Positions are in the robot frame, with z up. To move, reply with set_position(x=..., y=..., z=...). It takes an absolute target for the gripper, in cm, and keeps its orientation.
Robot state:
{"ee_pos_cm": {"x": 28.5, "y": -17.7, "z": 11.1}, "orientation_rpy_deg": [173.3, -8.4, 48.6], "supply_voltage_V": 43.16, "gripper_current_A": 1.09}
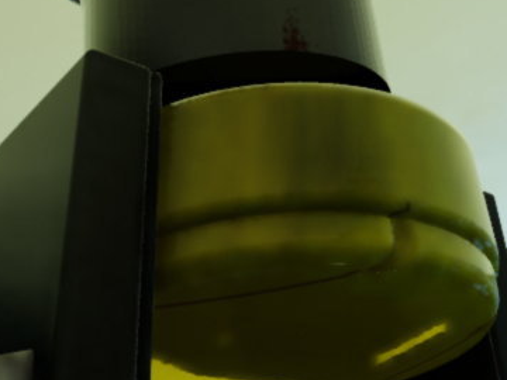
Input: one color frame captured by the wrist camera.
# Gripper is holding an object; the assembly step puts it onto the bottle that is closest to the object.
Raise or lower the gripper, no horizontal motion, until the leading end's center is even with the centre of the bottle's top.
set_position(x=28.5, y=-17.7, z=10.3)
